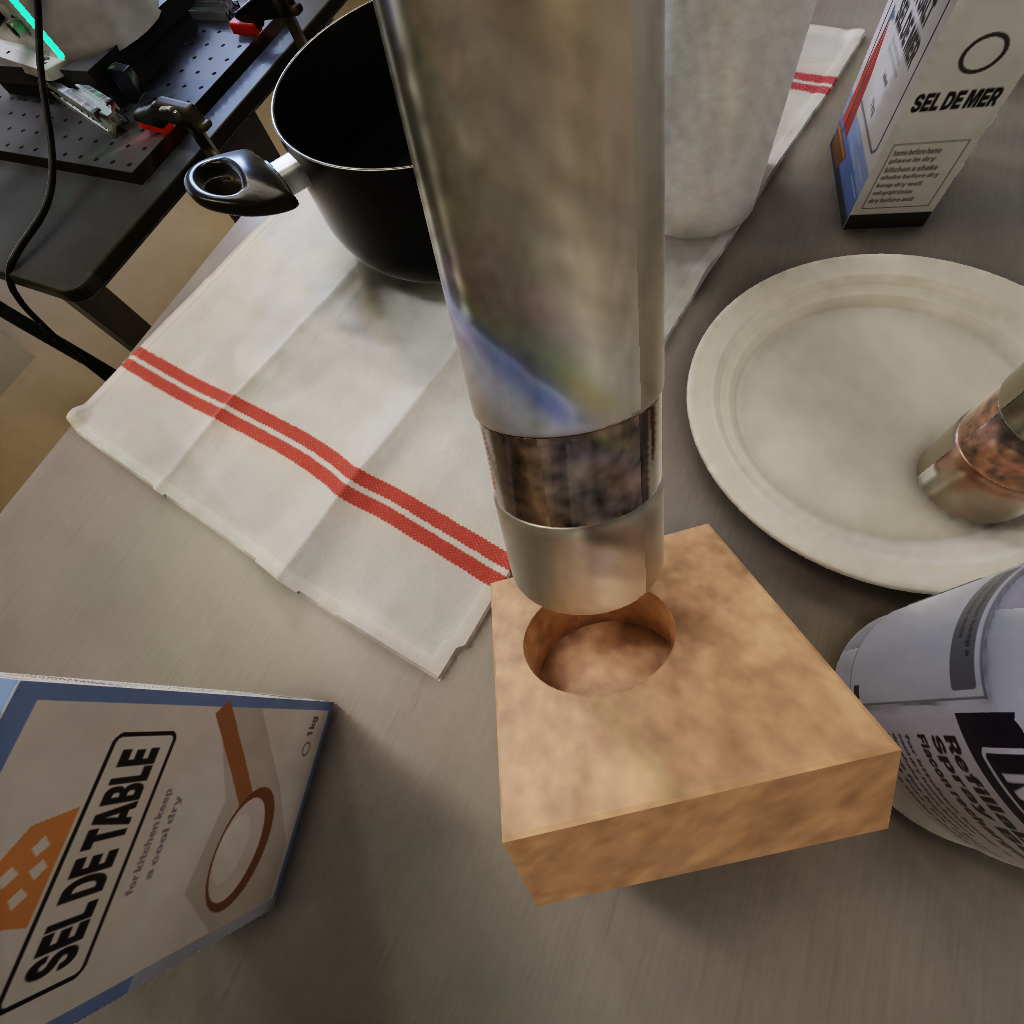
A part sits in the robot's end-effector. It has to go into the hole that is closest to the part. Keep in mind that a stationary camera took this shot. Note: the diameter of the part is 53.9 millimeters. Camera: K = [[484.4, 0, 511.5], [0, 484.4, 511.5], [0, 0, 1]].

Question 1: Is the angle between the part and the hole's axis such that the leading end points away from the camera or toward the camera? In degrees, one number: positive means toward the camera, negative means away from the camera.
-6
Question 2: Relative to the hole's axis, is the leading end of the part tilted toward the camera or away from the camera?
Away
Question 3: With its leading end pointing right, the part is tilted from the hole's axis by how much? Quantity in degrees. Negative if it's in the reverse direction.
-6
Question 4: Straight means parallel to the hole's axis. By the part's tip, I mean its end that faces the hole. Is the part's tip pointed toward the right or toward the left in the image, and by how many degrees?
Toward the left, 6°
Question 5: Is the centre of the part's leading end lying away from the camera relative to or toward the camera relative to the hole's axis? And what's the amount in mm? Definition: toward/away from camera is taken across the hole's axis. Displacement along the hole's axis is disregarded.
Away, 7.7 mm
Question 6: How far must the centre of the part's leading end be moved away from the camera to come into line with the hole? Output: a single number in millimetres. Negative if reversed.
-7.7
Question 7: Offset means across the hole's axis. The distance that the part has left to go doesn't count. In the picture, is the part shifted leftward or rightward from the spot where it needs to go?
It's shifted rightward.
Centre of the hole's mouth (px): [596, 631]
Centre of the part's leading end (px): [585, 560]
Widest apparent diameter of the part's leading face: 151 px
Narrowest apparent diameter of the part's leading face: 101 px
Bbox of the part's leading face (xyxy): [512, 515, 663, 617]
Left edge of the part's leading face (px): [512, 573]
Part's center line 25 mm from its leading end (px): [578, 504]
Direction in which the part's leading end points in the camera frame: [0.18, 0.80, 0.57]
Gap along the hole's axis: 27.3 mm
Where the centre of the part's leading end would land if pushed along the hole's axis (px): [600, 616]
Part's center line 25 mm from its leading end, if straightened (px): [570, 501]
